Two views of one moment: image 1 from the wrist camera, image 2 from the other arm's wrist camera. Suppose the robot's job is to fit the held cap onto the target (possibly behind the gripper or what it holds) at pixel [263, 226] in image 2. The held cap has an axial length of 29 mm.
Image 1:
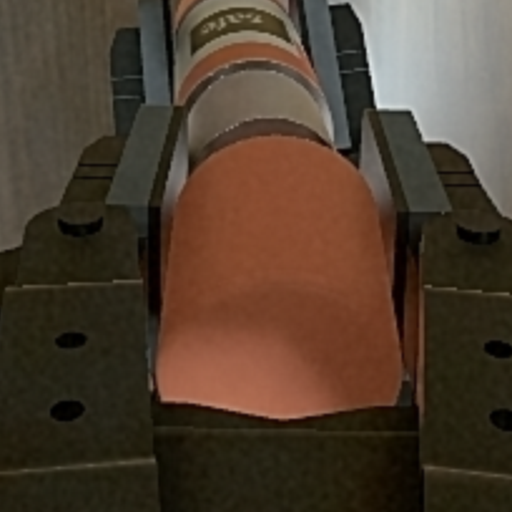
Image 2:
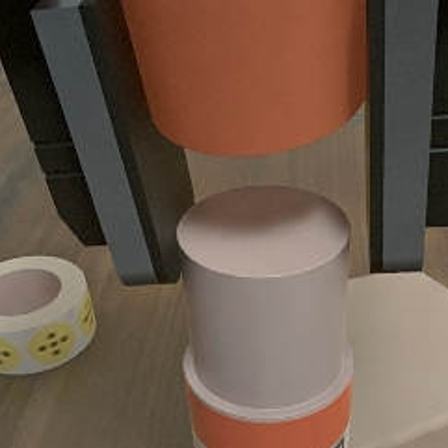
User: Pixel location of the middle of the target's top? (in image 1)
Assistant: (267, 194)
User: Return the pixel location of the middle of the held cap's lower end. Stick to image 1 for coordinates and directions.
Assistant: (275, 225)
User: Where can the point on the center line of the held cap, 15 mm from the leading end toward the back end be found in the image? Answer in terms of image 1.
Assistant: (277, 298)
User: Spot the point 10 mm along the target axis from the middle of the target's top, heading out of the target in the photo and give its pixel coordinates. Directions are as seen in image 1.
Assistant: (273, 223)
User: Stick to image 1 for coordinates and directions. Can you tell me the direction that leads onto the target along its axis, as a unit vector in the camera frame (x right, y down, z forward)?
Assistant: [-0.08, -0.22, 0.97]
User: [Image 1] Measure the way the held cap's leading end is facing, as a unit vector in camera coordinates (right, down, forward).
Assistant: [0.00, -0.37, 0.93]
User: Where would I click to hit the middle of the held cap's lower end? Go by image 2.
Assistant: (258, 93)
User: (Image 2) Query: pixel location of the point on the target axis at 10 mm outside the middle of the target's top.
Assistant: (261, 158)
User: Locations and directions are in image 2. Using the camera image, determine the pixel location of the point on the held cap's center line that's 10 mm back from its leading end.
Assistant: (246, 13)
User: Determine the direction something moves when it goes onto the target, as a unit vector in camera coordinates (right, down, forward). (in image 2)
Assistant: [0.02, 0.76, 0.65]
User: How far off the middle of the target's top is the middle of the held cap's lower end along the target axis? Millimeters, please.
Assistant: 17.2 mm
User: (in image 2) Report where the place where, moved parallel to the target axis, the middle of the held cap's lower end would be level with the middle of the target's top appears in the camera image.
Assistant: (262, 214)
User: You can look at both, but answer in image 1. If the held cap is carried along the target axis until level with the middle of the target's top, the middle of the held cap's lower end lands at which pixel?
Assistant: (264, 174)
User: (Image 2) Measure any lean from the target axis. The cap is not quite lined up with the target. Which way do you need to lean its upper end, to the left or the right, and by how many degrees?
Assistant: To the right, 5°
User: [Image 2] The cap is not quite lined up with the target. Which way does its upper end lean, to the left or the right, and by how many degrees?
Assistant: To the left, 5°
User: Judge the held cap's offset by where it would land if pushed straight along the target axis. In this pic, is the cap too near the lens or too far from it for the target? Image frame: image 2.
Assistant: Too far
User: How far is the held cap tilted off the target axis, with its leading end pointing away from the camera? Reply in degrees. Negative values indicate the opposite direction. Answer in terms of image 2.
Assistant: 8
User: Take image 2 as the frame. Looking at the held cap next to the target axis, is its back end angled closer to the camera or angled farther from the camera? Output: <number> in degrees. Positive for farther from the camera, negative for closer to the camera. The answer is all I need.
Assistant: -8
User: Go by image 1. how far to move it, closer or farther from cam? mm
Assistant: farther, 3.1 mm
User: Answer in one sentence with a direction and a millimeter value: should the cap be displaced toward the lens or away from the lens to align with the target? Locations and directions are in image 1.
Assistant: It should be displaced 3.1 mm away from the lens.
